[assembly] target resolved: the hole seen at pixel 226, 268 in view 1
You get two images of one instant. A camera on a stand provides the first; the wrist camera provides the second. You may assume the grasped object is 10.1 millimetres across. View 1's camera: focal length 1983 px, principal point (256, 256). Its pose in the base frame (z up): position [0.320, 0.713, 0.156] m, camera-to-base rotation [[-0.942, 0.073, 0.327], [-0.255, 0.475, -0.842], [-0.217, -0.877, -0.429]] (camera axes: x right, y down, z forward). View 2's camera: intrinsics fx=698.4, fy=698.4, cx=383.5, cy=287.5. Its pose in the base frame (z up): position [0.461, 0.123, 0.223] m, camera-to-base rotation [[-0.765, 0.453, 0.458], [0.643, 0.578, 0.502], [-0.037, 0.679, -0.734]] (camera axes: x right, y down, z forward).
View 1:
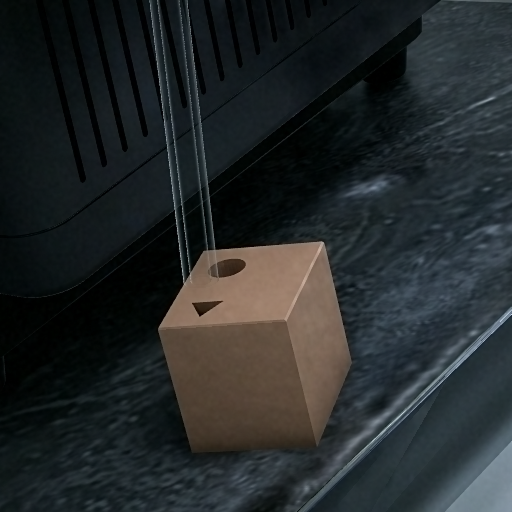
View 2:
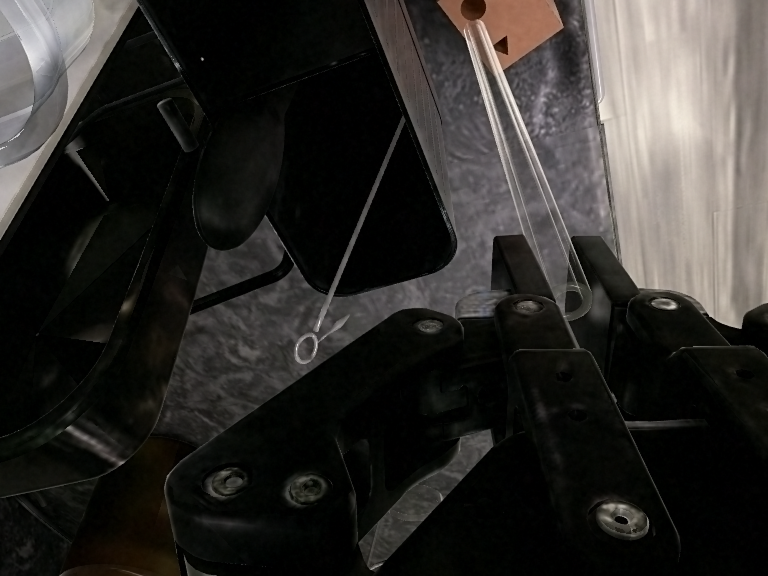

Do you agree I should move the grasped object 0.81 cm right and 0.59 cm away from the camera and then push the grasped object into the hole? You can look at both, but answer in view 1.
Not yet. Swing the grasped object's tail end 7° left and 2° towards the camera, pivoting on its leading end. Then make that move, and slide it straight in.
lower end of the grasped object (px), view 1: (201, 281)
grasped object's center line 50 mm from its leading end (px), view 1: (181, 116)
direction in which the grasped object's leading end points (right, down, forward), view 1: [0.10, 0.92, 0.39]
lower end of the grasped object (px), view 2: (474, 30)
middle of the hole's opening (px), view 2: (473, 8)
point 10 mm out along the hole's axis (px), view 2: (474, 17)
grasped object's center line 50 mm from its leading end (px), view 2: (487, 65)
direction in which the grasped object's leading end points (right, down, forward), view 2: [0.01, -0.58, 0.82]
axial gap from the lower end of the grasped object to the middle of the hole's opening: 0.08 cm
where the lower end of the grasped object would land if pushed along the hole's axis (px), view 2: (474, 30)
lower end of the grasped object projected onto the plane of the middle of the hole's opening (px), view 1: (201, 283)

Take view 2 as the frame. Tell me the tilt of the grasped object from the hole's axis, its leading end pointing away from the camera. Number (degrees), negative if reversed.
7

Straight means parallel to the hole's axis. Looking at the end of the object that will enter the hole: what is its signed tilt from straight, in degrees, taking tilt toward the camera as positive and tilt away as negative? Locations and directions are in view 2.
-7°
